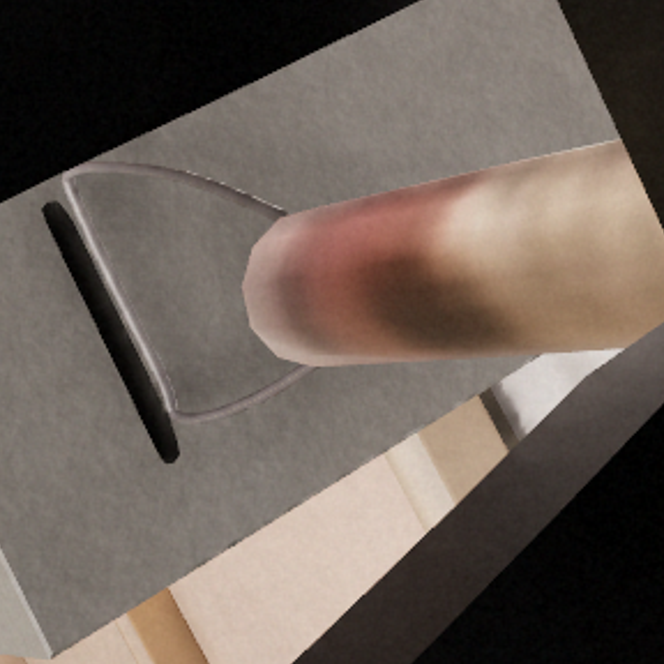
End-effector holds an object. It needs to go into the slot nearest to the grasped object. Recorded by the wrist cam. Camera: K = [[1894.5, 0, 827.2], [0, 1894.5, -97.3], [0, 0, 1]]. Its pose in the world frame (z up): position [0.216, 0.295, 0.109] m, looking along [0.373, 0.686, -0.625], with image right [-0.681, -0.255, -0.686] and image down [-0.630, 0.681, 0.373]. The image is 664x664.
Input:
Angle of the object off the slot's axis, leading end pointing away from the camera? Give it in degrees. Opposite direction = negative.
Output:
-6

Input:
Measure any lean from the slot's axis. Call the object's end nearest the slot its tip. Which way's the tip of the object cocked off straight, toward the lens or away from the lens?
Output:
Toward

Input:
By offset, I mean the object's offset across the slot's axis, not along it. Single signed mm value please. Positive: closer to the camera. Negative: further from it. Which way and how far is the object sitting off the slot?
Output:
-1.4

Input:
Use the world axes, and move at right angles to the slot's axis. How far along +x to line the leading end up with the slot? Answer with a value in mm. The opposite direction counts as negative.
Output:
-2.9

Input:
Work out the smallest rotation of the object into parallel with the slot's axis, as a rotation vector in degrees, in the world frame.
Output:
[-4, 2, 6]

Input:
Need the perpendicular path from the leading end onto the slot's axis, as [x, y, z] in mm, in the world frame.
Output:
[-2.9, 1.7, 1.7]

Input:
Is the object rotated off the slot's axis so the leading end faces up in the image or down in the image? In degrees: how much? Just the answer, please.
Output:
up, 6°

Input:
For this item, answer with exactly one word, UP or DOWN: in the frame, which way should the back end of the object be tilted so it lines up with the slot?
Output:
UP

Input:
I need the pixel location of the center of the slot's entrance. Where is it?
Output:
(112, 331)

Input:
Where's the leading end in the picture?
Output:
(118, 298)

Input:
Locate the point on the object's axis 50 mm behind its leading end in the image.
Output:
(298, 270)

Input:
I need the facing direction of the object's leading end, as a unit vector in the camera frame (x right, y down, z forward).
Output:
[-0.66, 0.21, 0.72]

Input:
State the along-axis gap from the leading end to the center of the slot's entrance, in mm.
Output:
2.7 mm

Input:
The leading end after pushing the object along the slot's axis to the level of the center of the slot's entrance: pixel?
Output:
(113, 301)
